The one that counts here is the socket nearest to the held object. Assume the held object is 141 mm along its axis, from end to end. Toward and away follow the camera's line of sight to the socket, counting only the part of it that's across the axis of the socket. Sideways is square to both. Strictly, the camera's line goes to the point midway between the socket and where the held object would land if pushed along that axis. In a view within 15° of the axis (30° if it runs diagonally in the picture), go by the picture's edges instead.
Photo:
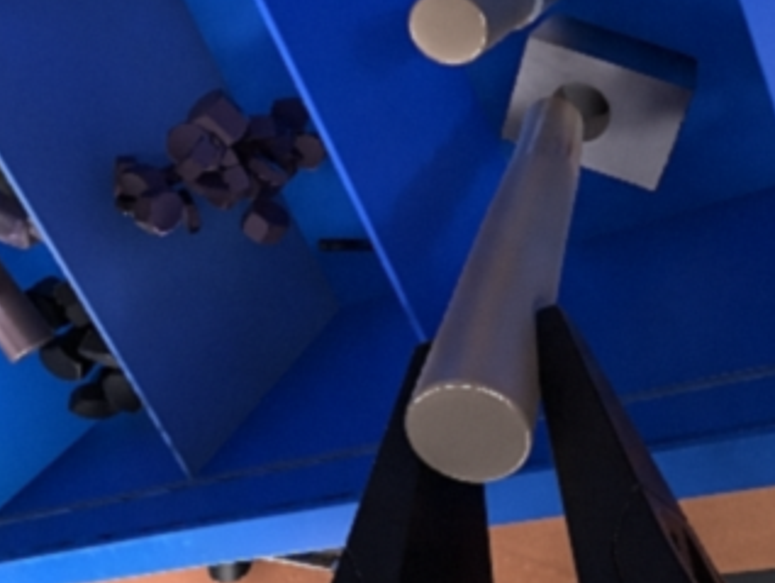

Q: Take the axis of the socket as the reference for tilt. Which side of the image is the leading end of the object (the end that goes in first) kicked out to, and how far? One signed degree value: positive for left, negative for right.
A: 5°
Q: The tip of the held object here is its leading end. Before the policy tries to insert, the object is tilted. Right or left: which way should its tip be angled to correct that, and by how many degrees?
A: Right, 5 degrees
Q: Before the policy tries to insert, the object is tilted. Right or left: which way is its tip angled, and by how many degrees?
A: Left, 5 degrees
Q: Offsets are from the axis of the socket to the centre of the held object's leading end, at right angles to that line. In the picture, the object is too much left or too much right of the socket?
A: Too much left
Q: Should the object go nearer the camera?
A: Yes
